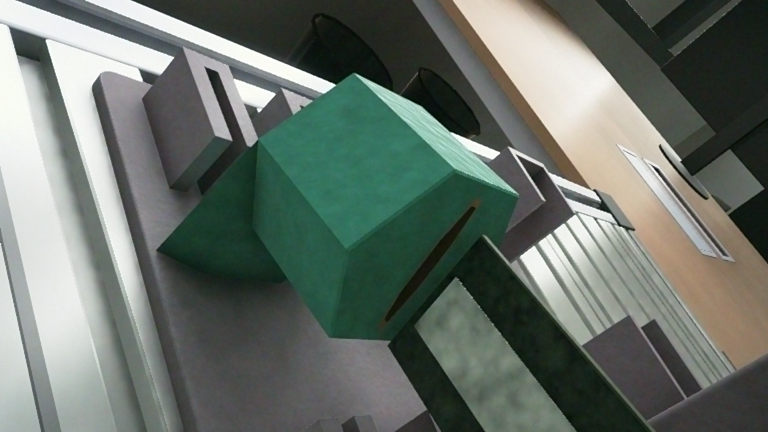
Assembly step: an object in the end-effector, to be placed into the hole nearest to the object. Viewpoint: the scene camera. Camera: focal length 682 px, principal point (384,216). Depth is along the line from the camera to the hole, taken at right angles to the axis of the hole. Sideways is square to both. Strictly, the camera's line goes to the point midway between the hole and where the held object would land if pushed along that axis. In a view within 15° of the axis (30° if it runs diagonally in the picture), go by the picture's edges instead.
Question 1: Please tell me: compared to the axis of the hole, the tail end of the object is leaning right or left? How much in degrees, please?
4 deg left

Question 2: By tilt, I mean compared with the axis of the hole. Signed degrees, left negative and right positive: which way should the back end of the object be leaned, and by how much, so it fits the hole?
+4°

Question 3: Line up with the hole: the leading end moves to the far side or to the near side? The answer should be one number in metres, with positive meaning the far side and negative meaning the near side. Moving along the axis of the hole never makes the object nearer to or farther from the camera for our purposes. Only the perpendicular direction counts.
0.0016

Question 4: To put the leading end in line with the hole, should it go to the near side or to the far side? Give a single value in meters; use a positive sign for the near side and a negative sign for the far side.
-0.0016

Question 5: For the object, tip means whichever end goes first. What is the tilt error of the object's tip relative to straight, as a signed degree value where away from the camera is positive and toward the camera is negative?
+4°

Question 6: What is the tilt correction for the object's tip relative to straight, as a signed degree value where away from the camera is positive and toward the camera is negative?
-4°

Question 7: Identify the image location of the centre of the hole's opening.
(427,266)

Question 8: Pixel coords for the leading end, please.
(434,292)

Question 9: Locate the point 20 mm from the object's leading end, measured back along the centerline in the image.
(490,367)

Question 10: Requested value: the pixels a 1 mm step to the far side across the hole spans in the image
2.4

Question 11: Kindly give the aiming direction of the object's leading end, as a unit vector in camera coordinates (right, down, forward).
[-0.46, -0.62, 0.63]

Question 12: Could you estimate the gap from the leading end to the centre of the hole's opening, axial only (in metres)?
0.0066

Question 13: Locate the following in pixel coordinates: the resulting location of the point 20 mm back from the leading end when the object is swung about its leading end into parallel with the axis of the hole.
(497,364)

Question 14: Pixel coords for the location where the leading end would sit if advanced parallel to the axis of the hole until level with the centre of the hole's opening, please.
(416,271)

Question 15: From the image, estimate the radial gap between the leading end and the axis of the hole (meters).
0.0029
